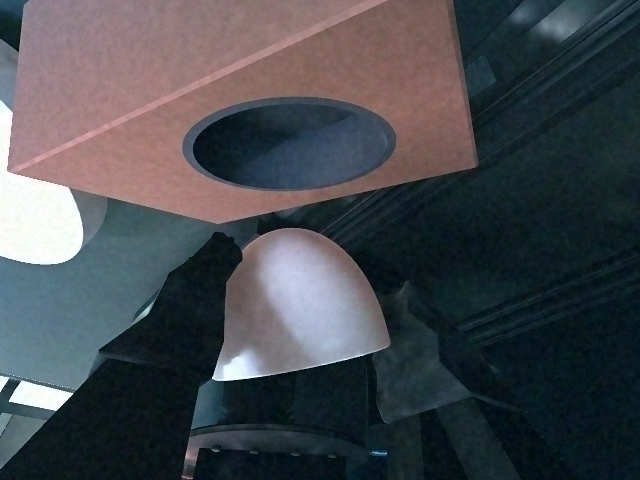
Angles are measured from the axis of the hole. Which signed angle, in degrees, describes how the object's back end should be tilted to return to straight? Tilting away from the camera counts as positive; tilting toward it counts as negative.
+4°

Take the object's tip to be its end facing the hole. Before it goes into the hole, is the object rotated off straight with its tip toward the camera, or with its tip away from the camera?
It's rotated with its tip away from the camera.

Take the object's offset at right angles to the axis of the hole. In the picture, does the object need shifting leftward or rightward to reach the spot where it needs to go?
It needs shifting rightward.

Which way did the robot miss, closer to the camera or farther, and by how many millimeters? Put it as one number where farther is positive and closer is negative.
+11 mm

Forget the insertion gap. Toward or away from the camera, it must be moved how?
Toward the camera

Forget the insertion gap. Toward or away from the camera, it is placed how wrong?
Too far away from the camera

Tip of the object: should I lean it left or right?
Right.

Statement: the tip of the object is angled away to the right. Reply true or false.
false

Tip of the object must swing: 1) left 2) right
2
